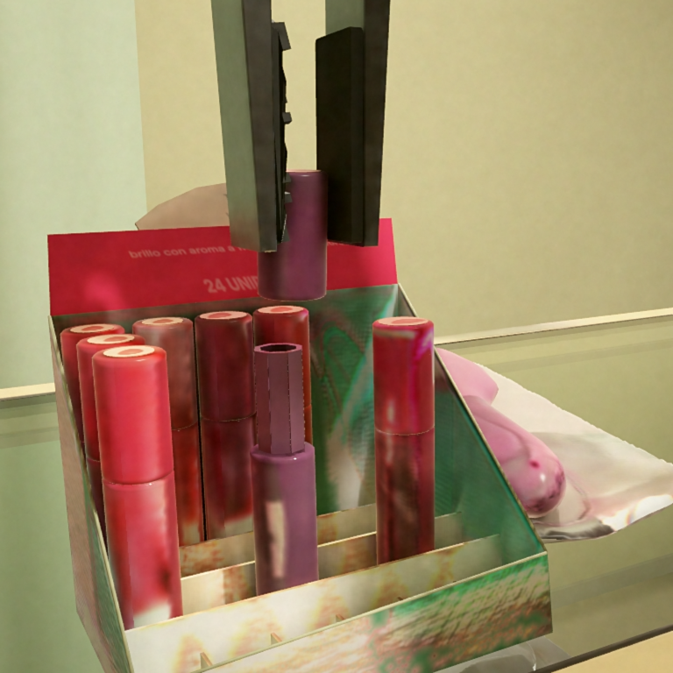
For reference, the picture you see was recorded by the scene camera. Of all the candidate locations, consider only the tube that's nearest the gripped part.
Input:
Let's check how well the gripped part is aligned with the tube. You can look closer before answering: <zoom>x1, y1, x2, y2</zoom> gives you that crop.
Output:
<zoom>180, 120, 440, 380</zoom>
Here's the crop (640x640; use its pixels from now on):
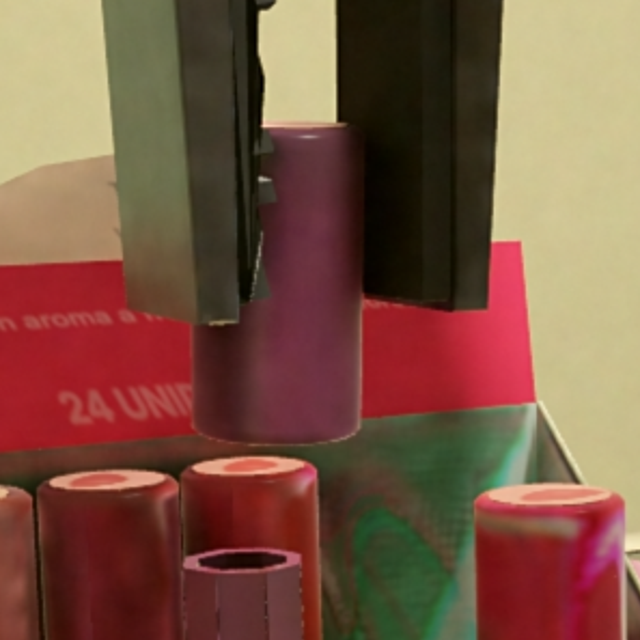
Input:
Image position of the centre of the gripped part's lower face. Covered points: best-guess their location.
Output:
(275, 429)
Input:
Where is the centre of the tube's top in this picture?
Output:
(242, 560)
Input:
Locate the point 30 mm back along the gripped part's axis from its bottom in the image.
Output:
(277, 125)
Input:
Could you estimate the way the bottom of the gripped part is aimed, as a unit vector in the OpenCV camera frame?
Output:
[-0.02, 0.97, 0.25]
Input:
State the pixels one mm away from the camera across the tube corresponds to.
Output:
1.9
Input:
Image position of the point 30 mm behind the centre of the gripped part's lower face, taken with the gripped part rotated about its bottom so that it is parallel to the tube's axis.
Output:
(265, 125)
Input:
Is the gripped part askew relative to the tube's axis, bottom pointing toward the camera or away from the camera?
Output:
away
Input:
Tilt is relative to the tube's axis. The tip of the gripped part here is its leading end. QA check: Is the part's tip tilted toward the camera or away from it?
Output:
The tip is tilted 4° away from the camera.
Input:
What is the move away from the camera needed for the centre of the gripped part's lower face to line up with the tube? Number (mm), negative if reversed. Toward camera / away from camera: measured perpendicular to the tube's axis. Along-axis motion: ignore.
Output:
+5
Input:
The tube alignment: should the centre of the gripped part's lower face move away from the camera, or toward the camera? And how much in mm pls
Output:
away, 5 mm
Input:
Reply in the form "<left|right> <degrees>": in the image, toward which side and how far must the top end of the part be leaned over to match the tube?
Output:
left 2
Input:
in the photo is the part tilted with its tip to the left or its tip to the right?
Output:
left
